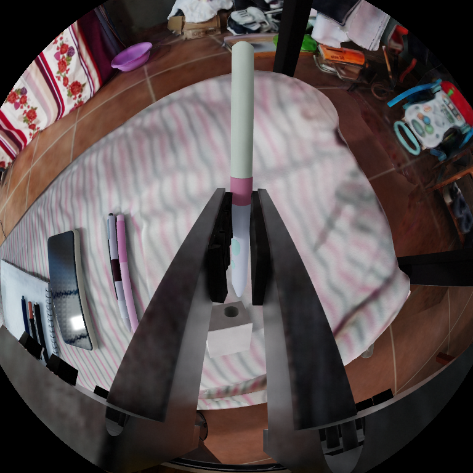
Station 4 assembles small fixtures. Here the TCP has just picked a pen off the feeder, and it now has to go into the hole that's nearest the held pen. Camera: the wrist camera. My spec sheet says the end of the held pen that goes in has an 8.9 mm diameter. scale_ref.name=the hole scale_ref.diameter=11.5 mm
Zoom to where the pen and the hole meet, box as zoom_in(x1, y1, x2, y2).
zoom_in(190, 250, 290, 350)
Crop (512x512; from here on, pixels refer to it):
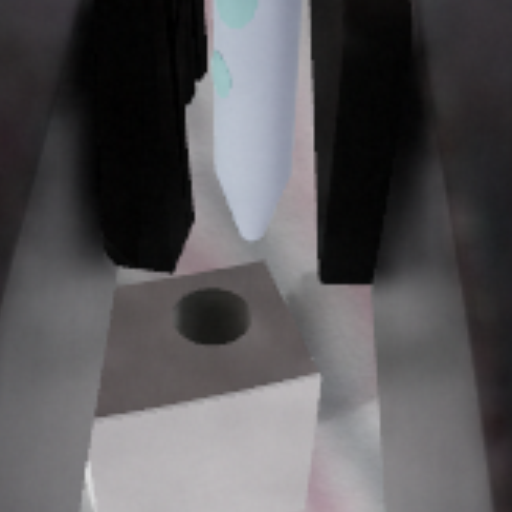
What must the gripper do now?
Tilt the pen's back end 9° farther from the camera, pivoting on its leading end. Shift the pen 5.1 mm left and 6.1 mm farther from the camera. Then push it straight in.
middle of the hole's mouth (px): [212, 316]
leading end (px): [252, 231]
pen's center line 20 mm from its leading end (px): [255, 116]
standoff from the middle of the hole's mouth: 21.9 mm
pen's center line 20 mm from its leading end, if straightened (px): [256, 98]
